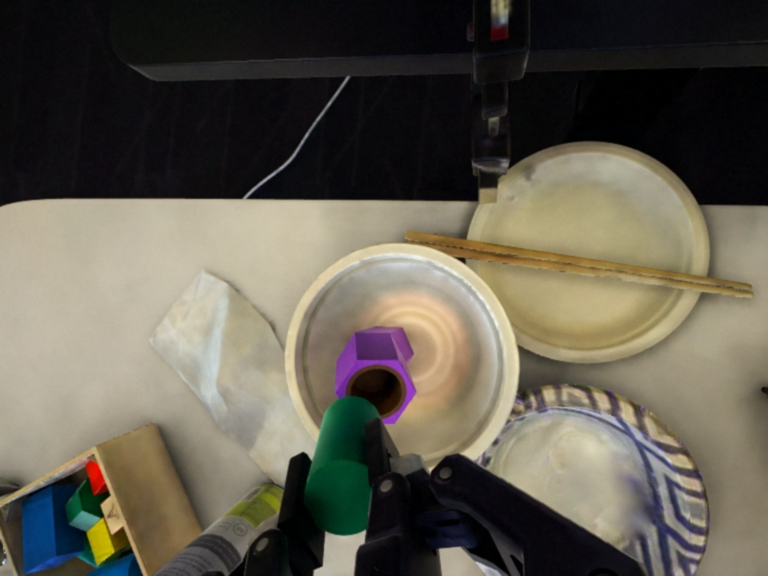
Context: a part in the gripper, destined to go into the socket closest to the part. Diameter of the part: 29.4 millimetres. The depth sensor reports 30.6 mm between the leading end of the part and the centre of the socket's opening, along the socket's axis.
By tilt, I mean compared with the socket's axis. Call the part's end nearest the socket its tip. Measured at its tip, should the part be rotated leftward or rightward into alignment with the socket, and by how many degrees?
Leftward, 2°
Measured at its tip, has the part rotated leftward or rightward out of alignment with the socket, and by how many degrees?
Rightward, 2°
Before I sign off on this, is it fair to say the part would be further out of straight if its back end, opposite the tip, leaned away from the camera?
No
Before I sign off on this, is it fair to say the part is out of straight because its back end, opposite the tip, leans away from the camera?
No
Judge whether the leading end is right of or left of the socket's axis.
left
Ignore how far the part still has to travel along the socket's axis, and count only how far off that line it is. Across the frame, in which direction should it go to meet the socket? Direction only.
right
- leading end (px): (351, 423)
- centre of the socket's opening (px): (376, 392)
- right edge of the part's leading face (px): (380, 421)
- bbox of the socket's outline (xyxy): [350, 368, 401, 416]
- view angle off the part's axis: 25 degrees
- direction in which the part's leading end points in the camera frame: [-0.04, -0.12, 0.99]
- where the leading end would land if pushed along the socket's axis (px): (351, 394)
